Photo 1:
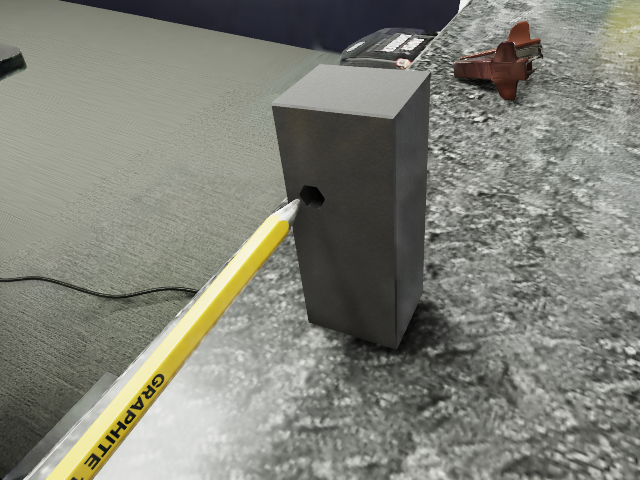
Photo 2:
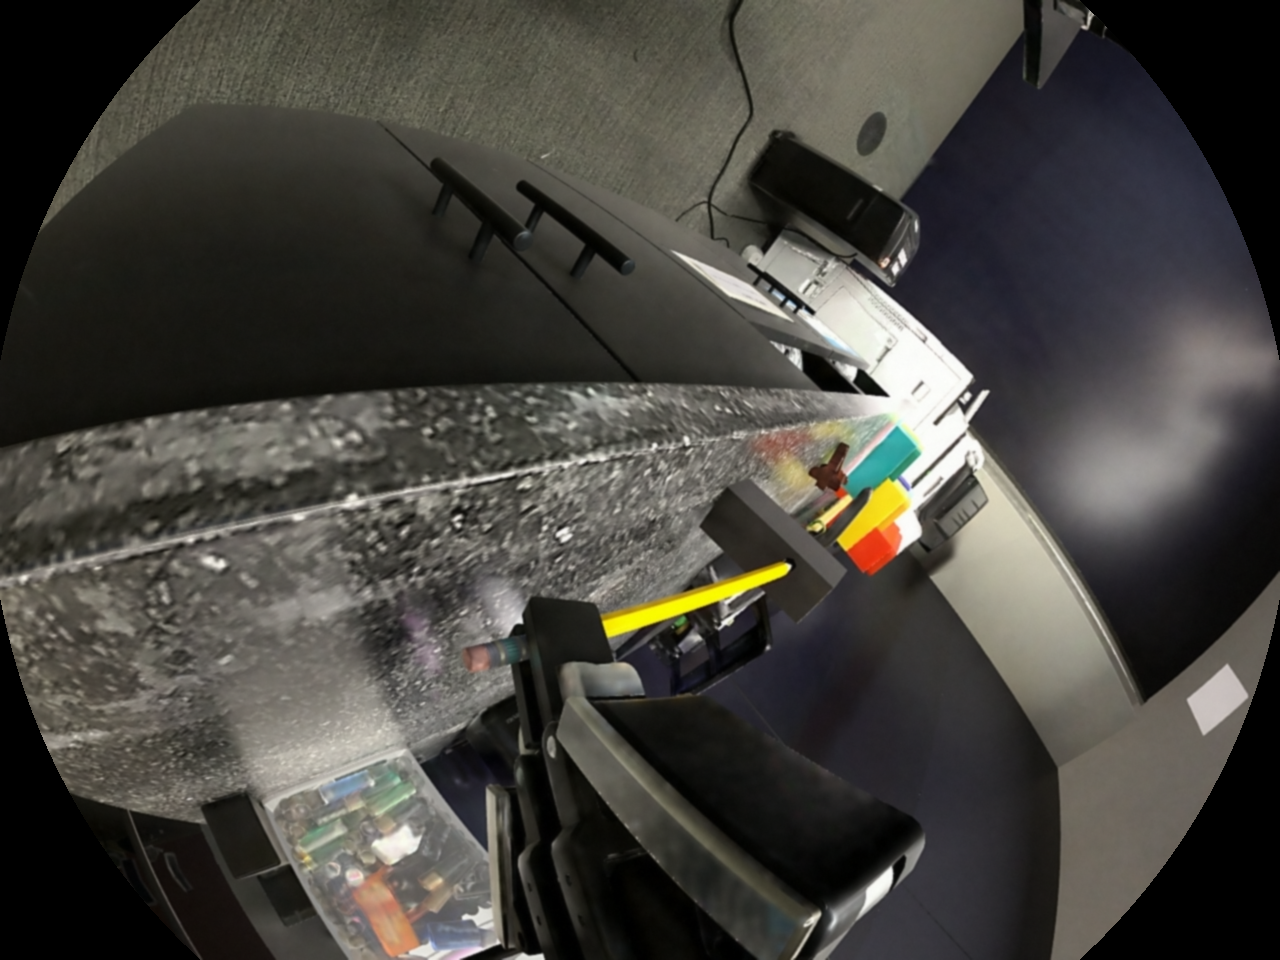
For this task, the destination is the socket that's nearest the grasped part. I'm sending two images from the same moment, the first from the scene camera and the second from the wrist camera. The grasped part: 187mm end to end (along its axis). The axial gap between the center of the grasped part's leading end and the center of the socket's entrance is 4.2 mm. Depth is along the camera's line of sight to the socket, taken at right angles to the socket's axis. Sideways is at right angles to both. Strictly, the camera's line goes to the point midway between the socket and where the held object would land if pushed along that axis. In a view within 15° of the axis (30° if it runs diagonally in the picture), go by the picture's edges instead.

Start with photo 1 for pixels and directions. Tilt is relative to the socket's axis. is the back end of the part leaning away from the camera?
yes
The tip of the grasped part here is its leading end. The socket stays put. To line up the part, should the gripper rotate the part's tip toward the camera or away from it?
Rotate the tip 10° away from the camera.
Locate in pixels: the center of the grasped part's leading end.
(299, 200)
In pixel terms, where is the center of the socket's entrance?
(312, 197)
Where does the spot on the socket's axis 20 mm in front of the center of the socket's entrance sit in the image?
(278, 236)
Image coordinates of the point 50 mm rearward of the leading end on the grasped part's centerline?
(188, 335)
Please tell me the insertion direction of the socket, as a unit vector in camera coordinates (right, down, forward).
[0.44, -0.59, 0.67]
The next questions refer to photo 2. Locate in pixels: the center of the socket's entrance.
(789, 564)
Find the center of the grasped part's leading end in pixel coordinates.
(790, 565)
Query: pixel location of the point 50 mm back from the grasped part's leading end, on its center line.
(746, 581)
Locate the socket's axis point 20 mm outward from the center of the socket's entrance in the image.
(775, 576)
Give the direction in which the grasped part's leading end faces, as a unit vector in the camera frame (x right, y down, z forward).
[0.69, 0.01, 0.73]
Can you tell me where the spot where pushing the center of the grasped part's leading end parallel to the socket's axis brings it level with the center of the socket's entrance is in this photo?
(792, 563)
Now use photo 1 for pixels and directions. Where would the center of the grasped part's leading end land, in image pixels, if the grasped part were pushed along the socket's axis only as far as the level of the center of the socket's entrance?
(305, 192)
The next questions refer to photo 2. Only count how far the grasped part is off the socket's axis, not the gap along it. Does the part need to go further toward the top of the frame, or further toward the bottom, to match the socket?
Further toward the bottom
